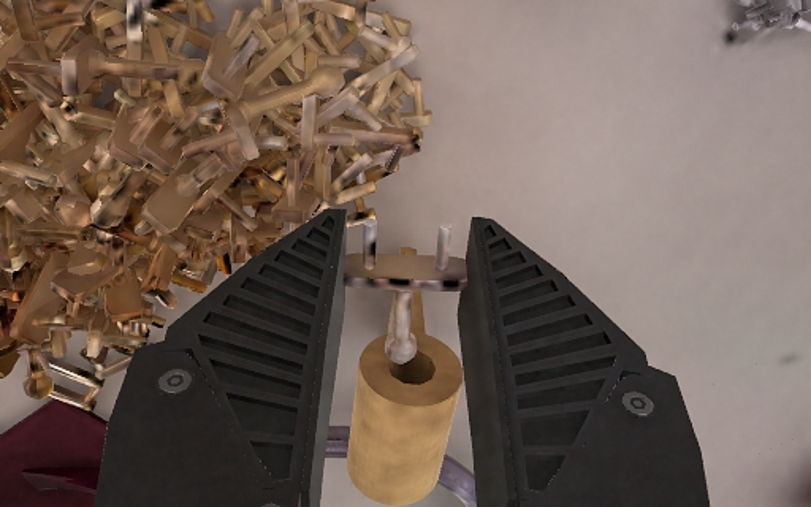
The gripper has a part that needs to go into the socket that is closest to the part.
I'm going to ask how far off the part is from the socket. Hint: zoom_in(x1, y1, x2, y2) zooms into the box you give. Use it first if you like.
zoom_in(290, 260, 450, 420)
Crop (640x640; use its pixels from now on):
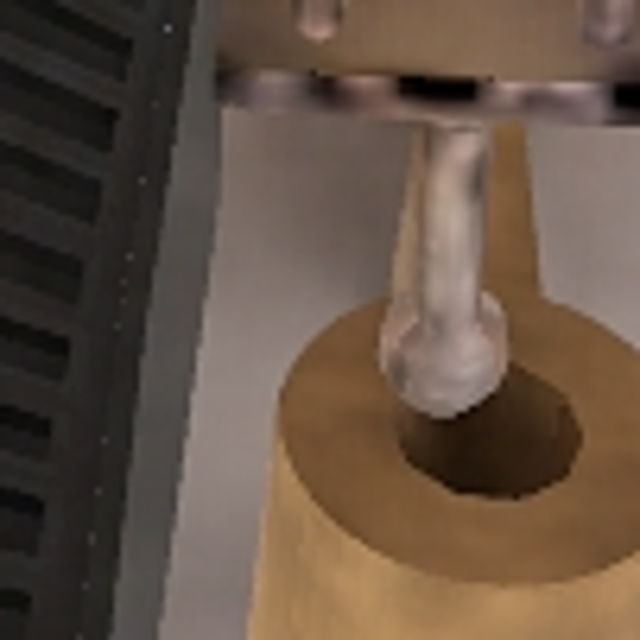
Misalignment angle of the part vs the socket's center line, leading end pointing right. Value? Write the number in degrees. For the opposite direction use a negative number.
+4
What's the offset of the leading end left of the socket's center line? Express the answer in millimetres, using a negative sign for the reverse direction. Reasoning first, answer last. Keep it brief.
Leading end at (441, 391), socket at (487, 427)
Gap along the axis ≈ 2.3 mm
Pushed straight in, it lands at (436, 419)
Its miss has a component of 51.1 px left
Scale that way ≈ 16.77 px/mm
Offset = 51.1 / 16.77 = 3.0 mm
So: +3.0
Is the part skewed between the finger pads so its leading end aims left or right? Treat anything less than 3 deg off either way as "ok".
ok
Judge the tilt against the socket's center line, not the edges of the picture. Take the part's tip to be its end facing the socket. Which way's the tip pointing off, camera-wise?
Away from the camera.
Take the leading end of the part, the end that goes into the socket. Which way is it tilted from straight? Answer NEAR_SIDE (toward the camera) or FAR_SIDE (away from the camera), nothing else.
FAR_SIDE
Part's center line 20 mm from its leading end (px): (455, 145)
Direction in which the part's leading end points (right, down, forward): [-0.04, 0.77, 0.64]
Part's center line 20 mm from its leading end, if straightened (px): (486, 130)
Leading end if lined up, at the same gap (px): (492, 399)
